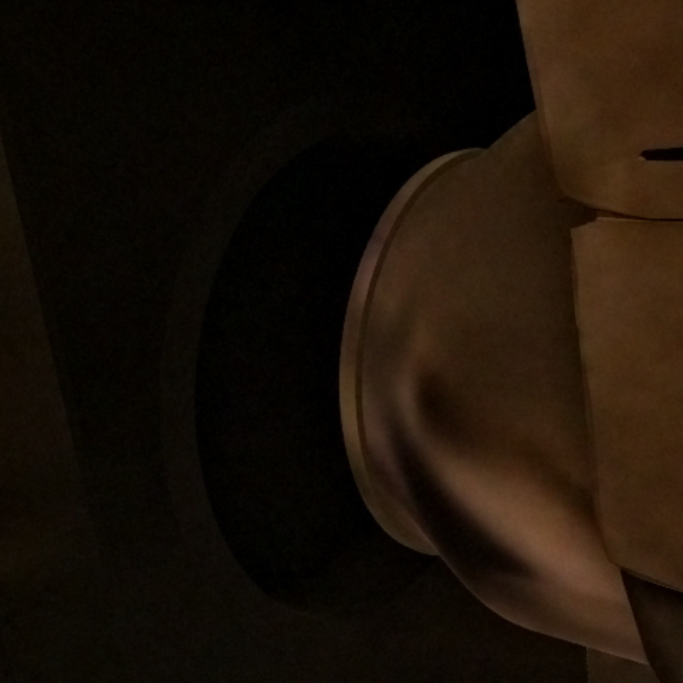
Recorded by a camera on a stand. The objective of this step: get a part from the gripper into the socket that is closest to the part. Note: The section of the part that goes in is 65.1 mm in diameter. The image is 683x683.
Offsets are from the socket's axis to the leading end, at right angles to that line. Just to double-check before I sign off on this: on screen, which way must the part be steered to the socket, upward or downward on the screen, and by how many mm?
Downward, 4.5 mm
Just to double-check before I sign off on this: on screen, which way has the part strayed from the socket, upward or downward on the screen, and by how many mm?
Upward, 4.5 mm
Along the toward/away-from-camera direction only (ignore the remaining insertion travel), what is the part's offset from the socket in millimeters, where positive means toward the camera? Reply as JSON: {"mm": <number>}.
{"mm": -2.4}
